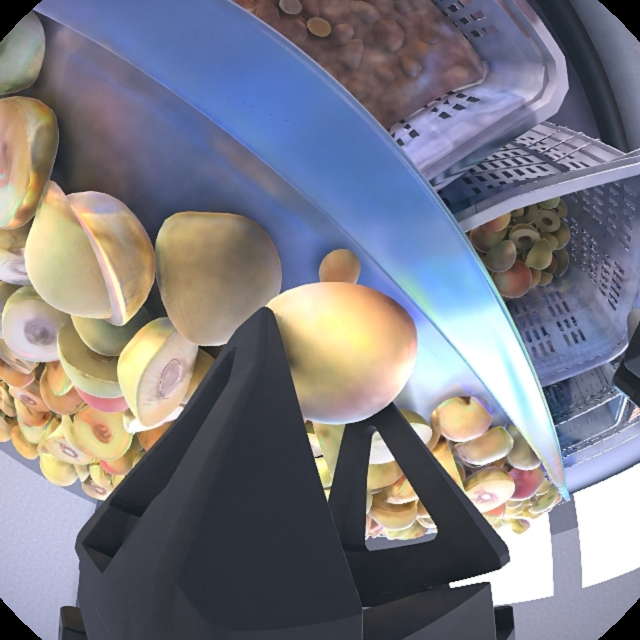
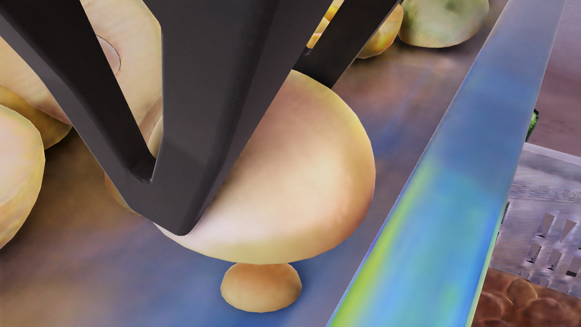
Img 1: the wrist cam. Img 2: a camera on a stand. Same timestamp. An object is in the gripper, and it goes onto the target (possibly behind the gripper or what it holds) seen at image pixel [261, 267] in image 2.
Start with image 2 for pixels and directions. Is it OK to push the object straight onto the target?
Yes. It's lined up and straight, so guide it straight on.
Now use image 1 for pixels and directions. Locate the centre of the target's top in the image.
(338, 282)
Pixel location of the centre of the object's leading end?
(334, 346)
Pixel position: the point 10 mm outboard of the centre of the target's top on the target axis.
(338, 298)
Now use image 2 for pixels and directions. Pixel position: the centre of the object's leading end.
(258, 174)
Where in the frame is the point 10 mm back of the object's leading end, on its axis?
(259, 141)
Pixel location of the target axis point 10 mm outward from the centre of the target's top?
(260, 243)
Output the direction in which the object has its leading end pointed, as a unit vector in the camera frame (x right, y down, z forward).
[-0.05, 0.76, 0.64]
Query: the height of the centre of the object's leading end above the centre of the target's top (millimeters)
34.1
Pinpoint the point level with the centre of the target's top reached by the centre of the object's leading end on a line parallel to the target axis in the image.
(261, 267)
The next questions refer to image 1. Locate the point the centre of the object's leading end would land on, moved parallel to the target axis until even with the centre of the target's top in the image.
(338, 282)
